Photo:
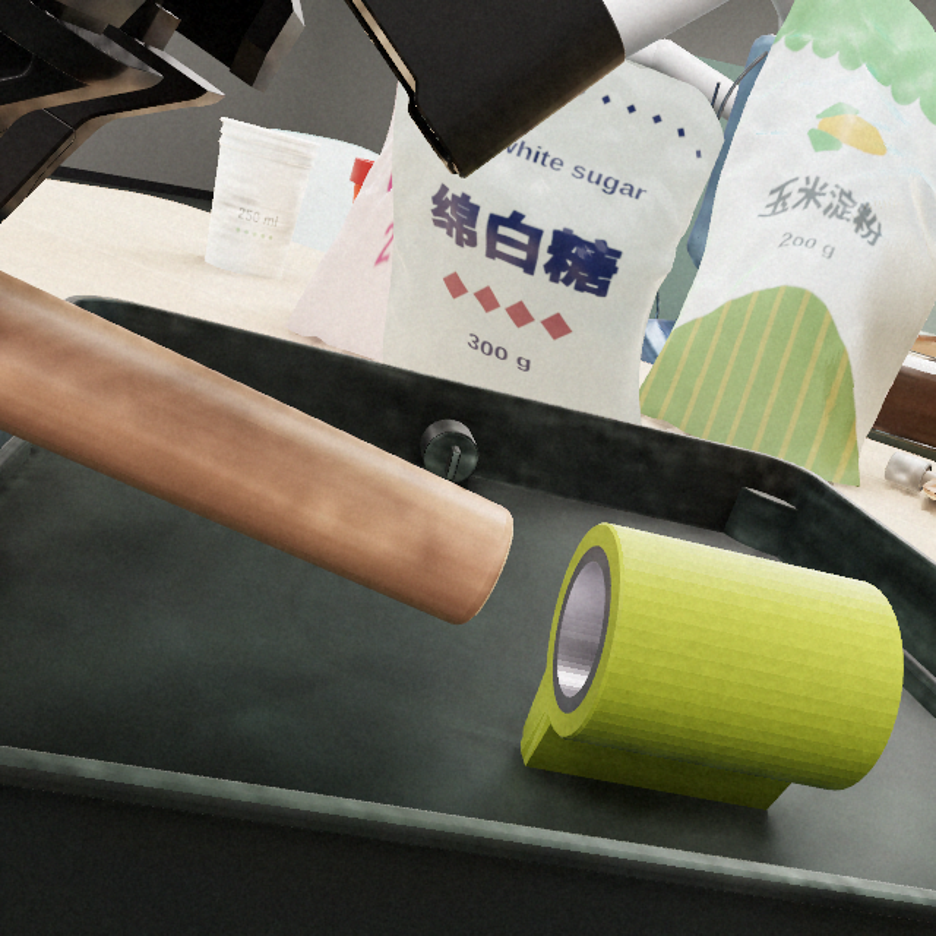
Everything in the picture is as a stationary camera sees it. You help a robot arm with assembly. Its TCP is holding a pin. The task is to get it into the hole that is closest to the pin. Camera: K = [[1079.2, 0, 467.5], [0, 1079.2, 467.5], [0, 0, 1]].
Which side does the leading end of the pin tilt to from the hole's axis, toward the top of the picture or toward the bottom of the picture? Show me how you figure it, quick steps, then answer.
Leading end at (487, 569)
50 mm back along its center line: (242, 459)
If it were straight, that would be at (224, 512)
The difference has a component of 55.4 px toward the top of the picture
At about 5.52 px/mm, that's 55.4 / 5.52 = 10.0 mm
Its back end leans asin(10.0 / 50) = 12° that way, so its leading end points toward the bottom of the picture
So: Down

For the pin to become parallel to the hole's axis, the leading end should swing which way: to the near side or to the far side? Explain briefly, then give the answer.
If it were straight, the pin would be seen about 78° from end-on
It's seen about 76° from end-on
Its back end leans 78 - 76 = 2° to the near side, so its leading end points to the far side
So: Near side

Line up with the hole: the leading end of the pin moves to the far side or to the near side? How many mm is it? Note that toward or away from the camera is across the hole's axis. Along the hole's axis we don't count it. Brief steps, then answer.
Leading end at (487, 569), hole at (580, 628)
Gap along the axis ≈ 18.7 mm
Pushed straight in, it lands at (581, 590)
Its miss has a component of 6.7 px to the far side
Scale that way ≈ 1.53 px/mm
Offset = 6.7 / 1.53 = 4.4 mm
So: Near side, 4.4 mm

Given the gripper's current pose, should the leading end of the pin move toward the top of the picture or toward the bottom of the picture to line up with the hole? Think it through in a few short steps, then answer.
Leading end at (487, 569), hole at (580, 628)
Gap along the axis ≈ 18.7 mm
Pushed straight in, it lands at (581, 590)
Its miss has a component of 37.6 px toward the top of the picture
Scale that way ≈ 5.29 px/mm
Offset = 37.6 / 5.29 = 7.1 mm
So: Down

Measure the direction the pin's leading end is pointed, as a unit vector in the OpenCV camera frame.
[0.89, 0.42, 0.19]
